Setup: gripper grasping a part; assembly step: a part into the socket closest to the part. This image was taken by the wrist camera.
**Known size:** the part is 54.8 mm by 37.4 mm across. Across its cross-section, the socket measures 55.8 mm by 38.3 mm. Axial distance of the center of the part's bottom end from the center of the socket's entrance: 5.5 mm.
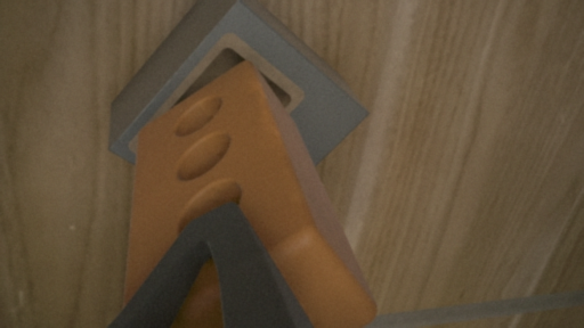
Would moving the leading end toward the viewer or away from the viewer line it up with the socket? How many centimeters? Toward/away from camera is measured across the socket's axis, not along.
away, 0.06 cm
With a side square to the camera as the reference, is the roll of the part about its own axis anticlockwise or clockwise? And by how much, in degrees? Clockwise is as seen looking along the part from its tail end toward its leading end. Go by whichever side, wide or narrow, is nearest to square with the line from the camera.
anticlockwise, 26 degrees
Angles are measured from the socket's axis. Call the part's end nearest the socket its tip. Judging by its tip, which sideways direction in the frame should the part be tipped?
Left
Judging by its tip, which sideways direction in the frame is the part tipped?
Right
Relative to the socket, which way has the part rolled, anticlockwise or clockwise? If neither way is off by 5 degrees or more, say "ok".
clockwise
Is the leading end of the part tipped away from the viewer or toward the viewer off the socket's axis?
away
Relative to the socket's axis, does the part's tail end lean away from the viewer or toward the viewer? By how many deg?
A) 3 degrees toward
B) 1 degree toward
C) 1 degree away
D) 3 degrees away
A
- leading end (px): [218, 126]
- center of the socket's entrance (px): [217, 120]
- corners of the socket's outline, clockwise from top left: [226, 44], [294, 98], [210, 185], [139, 143]
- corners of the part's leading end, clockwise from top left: [138, 129], [247, 56], [294, 123], [192, 187]
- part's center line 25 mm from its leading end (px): [223, 156]
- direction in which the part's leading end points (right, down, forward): [-0.20, -0.52, 0.83]
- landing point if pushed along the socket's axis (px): [216, 119]
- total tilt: 3 degrees
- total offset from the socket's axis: 0.07 cm
